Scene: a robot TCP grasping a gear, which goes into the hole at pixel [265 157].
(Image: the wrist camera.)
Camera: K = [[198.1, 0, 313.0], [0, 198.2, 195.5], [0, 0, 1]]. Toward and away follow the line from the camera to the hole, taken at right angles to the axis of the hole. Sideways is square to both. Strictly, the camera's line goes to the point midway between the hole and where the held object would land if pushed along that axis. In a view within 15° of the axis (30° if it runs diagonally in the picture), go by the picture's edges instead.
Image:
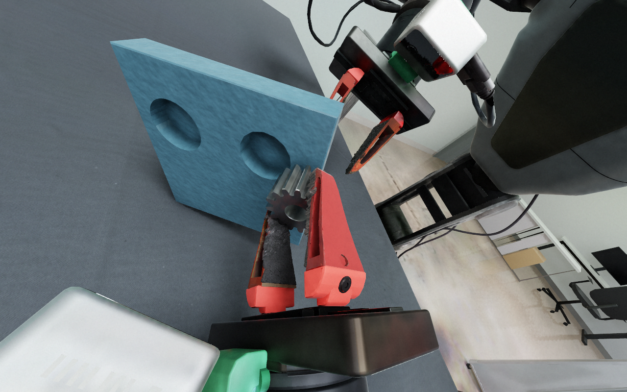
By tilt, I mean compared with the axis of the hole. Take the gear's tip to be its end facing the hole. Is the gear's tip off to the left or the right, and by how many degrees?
The left, 3°
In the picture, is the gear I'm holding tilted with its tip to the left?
Yes
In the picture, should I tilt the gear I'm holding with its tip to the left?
No
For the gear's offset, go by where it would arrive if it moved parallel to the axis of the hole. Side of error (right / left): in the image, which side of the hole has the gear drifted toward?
Right
